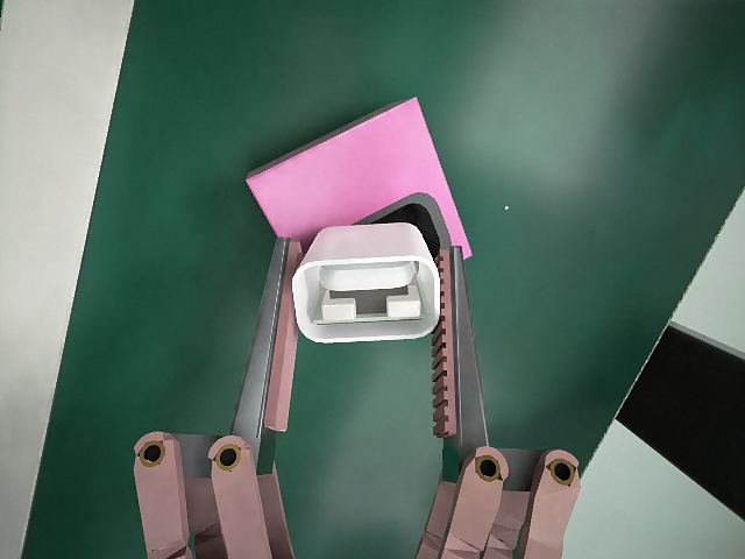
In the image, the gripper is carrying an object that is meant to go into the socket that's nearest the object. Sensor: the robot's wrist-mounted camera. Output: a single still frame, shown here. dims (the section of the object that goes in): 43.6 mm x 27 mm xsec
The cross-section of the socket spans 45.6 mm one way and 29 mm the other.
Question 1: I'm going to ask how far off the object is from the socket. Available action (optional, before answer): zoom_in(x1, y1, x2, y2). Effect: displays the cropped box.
zoom_in(230, 80, 530, 380)
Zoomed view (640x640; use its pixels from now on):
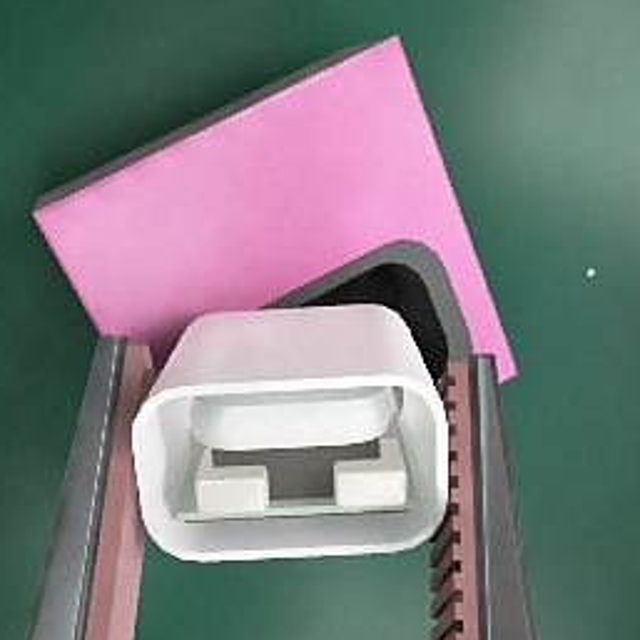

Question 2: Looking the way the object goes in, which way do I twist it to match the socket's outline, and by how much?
Counterclockwise, 21°

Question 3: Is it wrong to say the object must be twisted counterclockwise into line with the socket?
No

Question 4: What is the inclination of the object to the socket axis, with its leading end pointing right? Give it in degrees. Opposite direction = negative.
15

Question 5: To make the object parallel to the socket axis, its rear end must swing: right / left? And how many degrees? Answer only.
15 degrees right

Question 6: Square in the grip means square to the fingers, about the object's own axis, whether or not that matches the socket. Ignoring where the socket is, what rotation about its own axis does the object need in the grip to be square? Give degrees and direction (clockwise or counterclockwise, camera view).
6° clockwise

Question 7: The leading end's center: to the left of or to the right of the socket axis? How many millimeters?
10.6 mm left

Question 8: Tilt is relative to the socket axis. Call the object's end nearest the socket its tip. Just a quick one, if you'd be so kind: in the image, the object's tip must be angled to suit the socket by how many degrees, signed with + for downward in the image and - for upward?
+2°

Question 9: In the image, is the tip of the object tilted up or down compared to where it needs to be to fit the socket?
up
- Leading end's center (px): (296, 374)
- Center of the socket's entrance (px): (338, 363)
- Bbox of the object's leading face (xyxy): [182, 303, 409, 440]
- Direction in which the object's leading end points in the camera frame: [0.01, -0.36, 0.93]
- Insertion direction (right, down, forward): [-0.25, -0.32, 0.91]
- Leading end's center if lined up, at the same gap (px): (349, 374)
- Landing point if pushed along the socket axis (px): (287, 363)
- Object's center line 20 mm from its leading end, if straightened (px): (325, 405)
